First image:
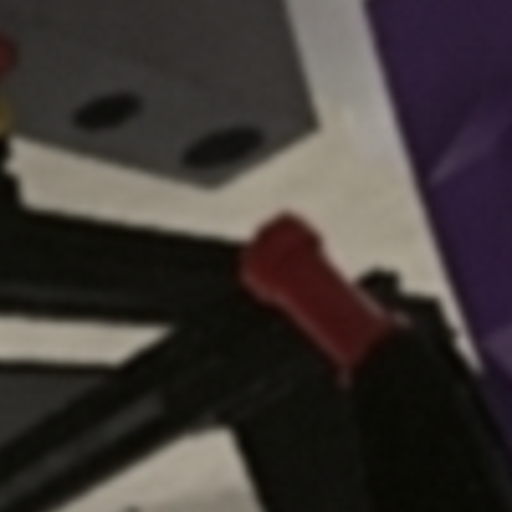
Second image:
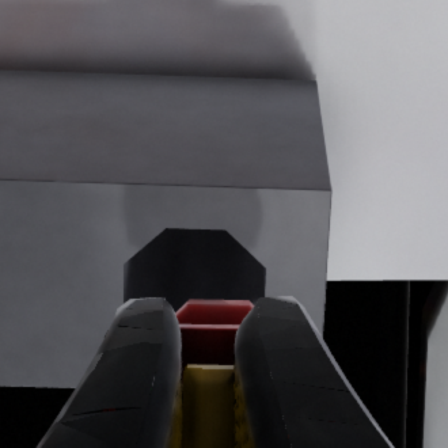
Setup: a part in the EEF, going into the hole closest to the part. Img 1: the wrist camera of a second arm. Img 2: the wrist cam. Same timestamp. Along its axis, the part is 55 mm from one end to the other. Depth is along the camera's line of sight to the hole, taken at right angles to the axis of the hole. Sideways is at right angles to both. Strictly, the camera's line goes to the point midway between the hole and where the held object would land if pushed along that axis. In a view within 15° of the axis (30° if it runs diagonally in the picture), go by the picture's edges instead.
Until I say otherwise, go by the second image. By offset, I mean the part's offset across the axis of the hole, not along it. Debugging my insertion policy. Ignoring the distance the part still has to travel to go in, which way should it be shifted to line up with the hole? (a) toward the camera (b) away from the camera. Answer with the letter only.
b

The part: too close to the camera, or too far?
Too close

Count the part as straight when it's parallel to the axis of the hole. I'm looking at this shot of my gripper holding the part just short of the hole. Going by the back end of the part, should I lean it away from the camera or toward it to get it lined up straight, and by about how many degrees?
Away from the camera, 28°

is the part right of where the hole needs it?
yes

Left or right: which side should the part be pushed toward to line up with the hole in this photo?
left

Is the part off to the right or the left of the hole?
It's off to the right.
